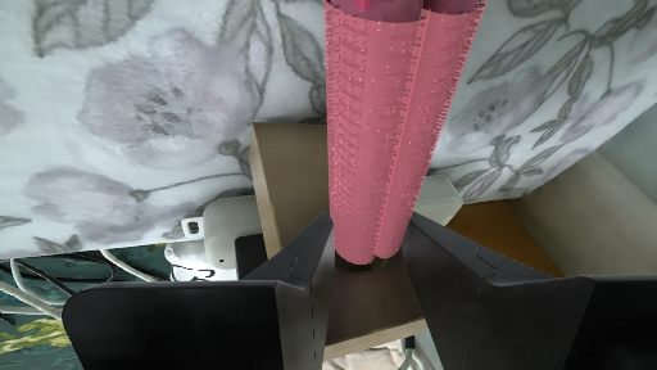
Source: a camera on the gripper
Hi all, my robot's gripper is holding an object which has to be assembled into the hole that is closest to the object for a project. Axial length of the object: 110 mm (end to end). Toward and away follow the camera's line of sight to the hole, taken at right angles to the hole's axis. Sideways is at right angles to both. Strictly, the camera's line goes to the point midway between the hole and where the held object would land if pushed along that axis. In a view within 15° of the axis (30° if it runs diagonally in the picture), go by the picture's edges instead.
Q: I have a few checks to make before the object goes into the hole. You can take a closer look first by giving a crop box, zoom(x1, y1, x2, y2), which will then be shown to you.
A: zoom(290, 0, 650, 360)
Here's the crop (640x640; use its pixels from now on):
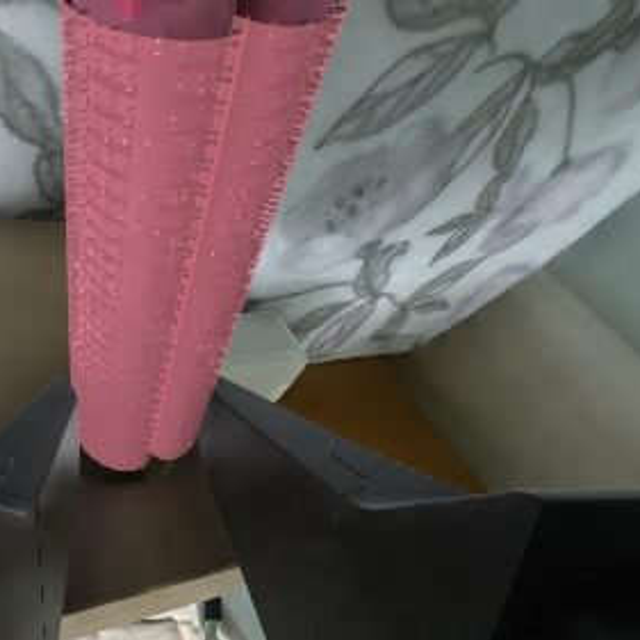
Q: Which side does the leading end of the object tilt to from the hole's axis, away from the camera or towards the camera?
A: away
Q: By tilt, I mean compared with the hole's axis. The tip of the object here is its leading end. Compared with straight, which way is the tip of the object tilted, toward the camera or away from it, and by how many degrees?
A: Away from the camera, 12°
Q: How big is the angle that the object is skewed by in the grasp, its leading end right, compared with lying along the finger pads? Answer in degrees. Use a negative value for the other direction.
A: 0
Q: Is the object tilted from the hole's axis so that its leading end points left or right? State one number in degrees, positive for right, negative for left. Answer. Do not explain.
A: 12
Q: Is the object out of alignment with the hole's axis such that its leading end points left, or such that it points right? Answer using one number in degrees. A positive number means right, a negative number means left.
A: 12
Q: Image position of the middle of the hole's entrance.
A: (117, 429)
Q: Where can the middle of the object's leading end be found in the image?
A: (134, 416)
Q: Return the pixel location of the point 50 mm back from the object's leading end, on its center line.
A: (161, 243)
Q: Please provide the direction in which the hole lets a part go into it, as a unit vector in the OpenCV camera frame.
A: [-0.26, 0.67, 0.70]
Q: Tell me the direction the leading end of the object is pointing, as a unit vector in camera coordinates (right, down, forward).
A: [0.02, 0.63, 0.78]
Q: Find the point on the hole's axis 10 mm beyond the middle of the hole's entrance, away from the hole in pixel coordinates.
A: (132, 403)
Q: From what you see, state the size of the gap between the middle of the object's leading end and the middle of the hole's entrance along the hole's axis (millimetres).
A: 6 mm
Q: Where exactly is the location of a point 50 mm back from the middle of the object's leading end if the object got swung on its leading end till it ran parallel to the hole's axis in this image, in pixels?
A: (248, 234)
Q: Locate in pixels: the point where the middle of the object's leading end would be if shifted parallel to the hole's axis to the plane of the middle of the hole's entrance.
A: (125, 431)
